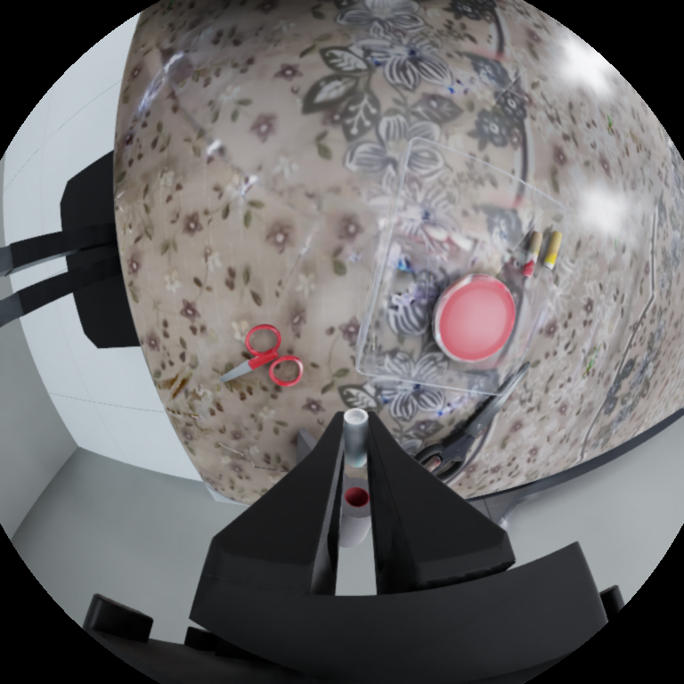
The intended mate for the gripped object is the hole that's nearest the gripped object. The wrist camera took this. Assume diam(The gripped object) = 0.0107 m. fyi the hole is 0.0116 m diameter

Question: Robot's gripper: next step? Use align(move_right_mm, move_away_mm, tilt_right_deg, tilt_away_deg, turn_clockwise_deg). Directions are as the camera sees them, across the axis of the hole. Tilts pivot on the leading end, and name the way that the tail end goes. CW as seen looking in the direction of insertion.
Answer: align(5.8, -3.8, 8, 5, 0)
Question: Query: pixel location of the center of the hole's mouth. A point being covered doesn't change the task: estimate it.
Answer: (357, 496)
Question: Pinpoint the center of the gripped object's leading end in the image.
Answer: (355, 459)
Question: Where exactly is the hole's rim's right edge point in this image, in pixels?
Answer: (368, 499)
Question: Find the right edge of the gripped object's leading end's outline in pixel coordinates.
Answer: (367, 462)
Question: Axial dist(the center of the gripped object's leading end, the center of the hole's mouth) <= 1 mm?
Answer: no
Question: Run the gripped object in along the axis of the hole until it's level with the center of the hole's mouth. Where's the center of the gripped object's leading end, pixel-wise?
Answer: (347, 488)
